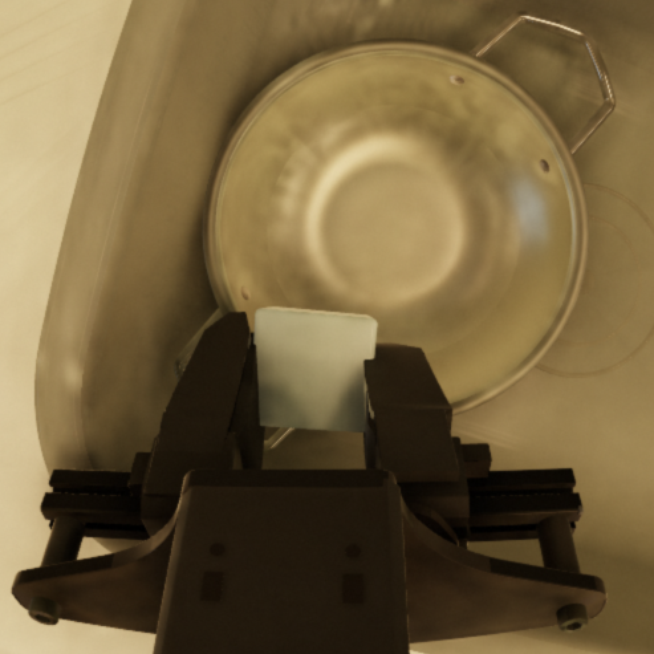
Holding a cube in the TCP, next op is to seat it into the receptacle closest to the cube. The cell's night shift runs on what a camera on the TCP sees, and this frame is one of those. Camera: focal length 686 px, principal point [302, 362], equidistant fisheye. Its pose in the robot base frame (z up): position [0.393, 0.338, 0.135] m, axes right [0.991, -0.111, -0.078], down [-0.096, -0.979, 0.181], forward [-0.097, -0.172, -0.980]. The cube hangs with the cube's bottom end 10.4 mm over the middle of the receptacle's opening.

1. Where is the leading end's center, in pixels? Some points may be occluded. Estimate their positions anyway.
[317, 358]
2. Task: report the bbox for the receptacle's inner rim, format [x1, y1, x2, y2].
[214, 50, 575, 410]
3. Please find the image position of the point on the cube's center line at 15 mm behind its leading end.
[314, 366]
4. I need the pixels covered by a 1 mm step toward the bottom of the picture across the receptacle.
4.0
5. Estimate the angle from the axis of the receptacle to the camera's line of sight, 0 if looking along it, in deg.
3
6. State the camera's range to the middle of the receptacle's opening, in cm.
17.1 cm
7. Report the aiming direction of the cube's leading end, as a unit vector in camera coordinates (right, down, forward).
[0.06, -0.12, 0.99]
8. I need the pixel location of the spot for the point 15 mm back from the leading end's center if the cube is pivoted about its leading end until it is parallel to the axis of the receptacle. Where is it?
[313, 371]
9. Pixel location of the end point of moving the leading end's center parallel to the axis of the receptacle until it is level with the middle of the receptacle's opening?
[319, 351]
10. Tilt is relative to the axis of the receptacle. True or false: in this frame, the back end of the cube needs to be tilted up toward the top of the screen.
False
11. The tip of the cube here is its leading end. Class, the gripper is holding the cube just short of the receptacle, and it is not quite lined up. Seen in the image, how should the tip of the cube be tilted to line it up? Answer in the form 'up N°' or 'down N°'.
up 4°
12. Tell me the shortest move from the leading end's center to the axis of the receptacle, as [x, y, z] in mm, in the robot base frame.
[22.6, 28.5, 0.0]
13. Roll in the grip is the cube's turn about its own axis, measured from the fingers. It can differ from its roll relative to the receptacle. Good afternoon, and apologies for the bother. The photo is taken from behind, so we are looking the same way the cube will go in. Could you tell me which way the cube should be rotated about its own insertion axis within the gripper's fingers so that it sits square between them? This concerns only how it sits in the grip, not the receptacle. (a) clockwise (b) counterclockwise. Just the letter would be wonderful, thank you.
b
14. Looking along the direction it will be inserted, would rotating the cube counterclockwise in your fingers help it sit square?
Yes
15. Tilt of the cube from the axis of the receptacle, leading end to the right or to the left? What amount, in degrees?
1 degree left
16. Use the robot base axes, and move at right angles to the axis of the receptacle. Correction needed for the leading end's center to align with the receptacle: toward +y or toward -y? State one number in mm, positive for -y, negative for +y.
-28.5
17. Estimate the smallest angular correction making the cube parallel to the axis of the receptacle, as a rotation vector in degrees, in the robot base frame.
[4, -1, 0]
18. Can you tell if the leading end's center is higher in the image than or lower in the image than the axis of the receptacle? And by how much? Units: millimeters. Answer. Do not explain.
30.9 mm lower
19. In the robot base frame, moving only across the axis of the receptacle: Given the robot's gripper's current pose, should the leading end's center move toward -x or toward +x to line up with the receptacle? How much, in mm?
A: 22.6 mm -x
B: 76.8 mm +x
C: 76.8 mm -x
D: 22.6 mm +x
D
